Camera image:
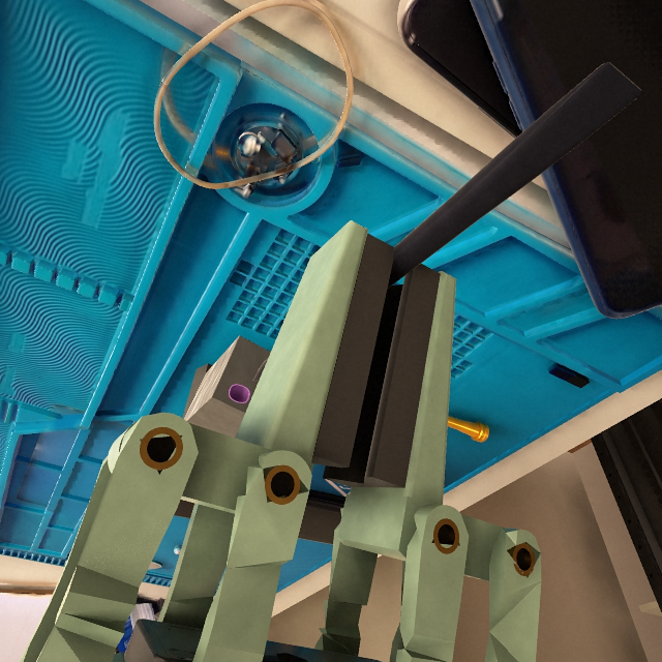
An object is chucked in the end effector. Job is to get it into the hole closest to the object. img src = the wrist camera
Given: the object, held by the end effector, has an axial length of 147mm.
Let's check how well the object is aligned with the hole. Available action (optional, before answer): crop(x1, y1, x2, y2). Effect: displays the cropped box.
crop(170, 340, 280, 450)
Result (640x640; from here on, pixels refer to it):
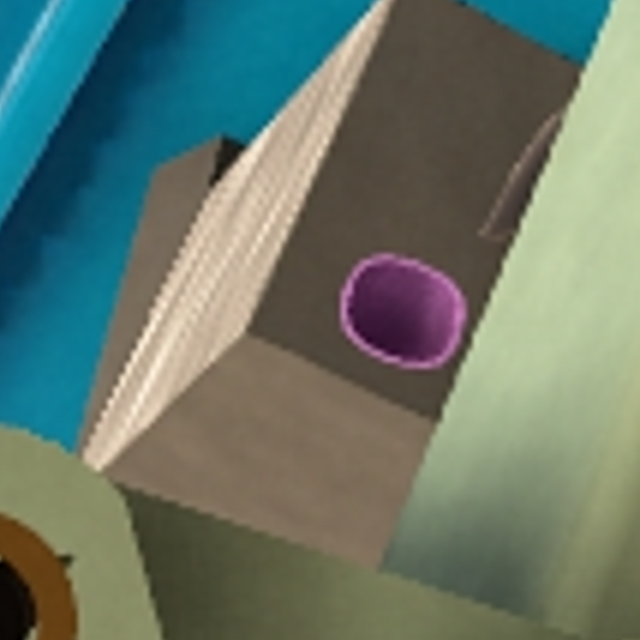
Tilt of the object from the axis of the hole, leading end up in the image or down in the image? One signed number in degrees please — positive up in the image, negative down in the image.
1
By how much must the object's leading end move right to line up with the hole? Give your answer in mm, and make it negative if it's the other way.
5.0
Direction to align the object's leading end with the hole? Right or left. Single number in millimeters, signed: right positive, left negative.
5.0
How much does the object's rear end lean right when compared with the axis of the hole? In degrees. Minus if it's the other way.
0
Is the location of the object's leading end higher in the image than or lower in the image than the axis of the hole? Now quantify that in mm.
5.3 mm lower
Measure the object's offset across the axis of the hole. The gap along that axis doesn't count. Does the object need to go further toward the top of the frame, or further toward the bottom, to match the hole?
Further toward the top
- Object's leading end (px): [485, 238]
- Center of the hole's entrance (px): [403, 311]
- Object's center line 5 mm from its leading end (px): [513, 215]
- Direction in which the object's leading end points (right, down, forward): [-0.48, 0.37, 0.79]
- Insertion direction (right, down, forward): [-0.49, 0.39, 0.78]
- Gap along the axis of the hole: 31.3 mm
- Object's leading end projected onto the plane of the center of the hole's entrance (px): [333, 369]
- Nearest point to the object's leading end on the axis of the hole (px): [561, 176]
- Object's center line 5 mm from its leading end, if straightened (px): [513, 213]
